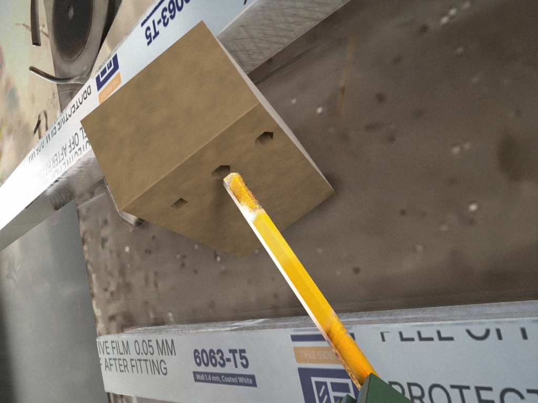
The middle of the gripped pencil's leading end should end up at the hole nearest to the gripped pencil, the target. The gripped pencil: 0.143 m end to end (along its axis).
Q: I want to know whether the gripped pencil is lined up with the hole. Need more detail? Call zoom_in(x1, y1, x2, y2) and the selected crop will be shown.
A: zoom_in(160, 120, 290, 250)
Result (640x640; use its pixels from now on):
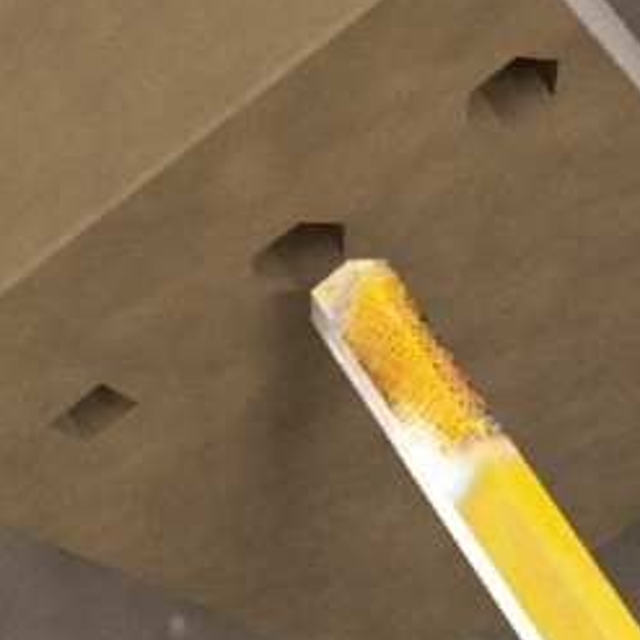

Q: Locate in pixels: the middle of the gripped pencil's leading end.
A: (348, 289)

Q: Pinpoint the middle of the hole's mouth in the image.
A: (299, 257)

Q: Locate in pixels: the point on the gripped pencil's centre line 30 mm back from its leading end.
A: (531, 561)

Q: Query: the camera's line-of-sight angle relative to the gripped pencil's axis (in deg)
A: 58.8°

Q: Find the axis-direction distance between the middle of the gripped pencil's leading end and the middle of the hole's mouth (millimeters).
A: 7 mm

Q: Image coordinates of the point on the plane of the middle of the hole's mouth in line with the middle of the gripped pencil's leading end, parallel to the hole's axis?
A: (311, 228)

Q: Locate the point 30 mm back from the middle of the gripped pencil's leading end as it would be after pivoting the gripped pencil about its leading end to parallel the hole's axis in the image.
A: (517, 572)

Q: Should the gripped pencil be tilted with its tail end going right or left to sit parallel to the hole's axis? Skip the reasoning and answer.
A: Left

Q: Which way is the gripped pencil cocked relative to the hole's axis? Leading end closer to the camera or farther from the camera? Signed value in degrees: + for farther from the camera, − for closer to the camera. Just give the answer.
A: 0.8

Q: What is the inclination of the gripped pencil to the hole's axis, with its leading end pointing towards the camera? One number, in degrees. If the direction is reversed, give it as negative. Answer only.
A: -0.8

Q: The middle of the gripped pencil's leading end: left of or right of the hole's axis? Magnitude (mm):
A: Right, 2 mm

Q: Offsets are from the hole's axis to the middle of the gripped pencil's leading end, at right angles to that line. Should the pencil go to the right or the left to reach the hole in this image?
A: The left

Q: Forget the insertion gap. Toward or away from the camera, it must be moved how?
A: Away from the camera

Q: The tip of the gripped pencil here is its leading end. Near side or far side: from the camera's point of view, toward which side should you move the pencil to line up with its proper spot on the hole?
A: Far side
